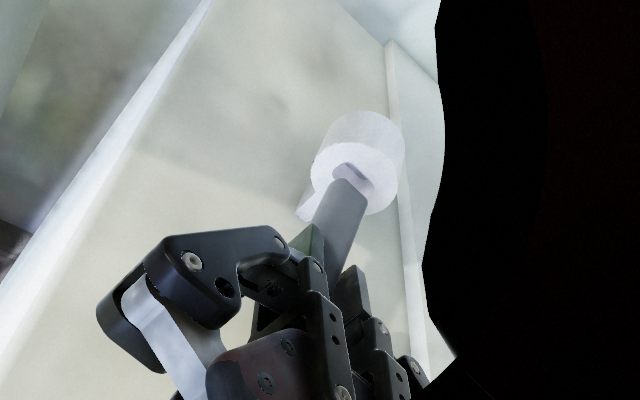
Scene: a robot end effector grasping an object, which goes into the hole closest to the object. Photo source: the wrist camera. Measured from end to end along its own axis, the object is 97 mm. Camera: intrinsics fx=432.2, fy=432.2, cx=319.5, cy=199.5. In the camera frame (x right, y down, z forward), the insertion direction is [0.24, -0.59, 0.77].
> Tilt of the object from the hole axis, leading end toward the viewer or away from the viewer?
Toward

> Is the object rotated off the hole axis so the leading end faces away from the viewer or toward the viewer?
Toward

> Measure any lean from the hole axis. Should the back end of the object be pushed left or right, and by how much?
Right, 4°

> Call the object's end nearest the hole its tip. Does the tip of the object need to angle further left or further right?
Further left
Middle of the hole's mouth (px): [353, 181]
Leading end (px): [350, 190]
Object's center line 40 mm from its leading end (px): [326, 243]
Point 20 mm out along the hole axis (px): [346, 201]
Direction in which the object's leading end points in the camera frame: [0.34, -0.68, 0.65]

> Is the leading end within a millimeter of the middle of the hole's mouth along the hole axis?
No
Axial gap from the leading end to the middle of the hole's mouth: 11.1 mm
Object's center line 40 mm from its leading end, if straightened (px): [335, 237]
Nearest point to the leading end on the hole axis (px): [349, 192]
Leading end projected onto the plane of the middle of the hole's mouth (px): [354, 179]
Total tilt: 10°
